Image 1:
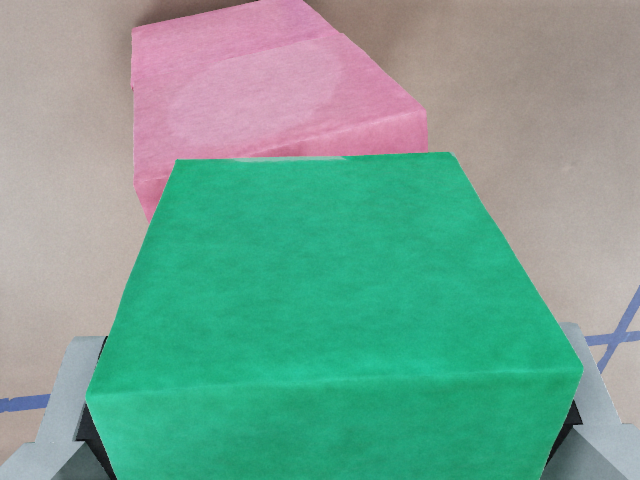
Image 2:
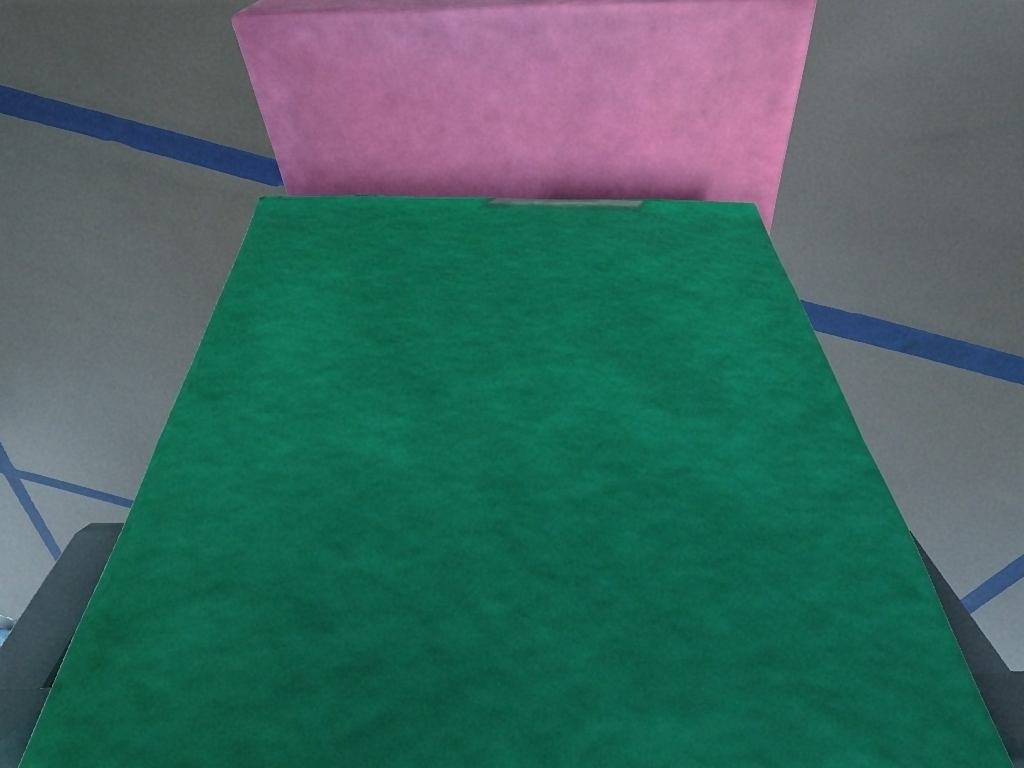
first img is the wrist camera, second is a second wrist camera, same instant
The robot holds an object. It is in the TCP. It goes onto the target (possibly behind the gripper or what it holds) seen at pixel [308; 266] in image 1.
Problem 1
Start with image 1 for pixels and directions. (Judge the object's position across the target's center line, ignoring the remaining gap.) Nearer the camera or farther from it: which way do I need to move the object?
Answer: Farther from it.
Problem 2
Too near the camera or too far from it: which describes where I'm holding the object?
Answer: Too near the camera.
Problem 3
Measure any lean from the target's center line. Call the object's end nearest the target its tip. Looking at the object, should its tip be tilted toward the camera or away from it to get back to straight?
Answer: toward
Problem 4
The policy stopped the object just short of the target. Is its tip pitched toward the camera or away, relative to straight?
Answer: Its tip is pitched away from the camera.
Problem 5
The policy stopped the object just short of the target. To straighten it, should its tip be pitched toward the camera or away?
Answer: Its tip should be pitched toward the camera.
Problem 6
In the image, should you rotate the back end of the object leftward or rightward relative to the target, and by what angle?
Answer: Rightward, 13°
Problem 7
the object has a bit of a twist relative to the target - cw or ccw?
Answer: cw
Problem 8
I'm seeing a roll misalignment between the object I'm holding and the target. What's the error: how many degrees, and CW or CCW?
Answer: 7° CW
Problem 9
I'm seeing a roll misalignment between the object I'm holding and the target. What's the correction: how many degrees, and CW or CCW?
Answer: 7° CCW
